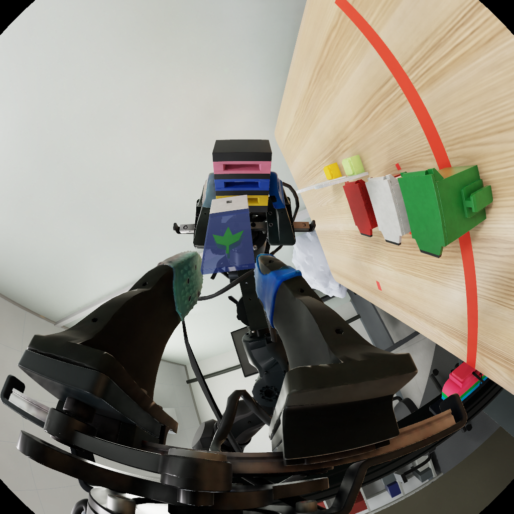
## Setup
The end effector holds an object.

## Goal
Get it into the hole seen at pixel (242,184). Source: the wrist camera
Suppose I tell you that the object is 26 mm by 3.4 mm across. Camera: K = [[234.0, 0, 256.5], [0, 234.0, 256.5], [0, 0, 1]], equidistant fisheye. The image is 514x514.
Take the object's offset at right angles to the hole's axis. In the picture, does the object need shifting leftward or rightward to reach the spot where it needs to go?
It needs shifting rightward.
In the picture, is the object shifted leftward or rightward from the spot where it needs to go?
It's shifted leftward.
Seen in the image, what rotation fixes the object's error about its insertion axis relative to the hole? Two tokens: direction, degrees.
clockwise 7
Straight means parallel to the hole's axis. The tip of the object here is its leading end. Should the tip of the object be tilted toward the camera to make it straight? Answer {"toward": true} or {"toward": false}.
{"toward": true}
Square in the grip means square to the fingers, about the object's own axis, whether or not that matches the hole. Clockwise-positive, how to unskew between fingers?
+7°
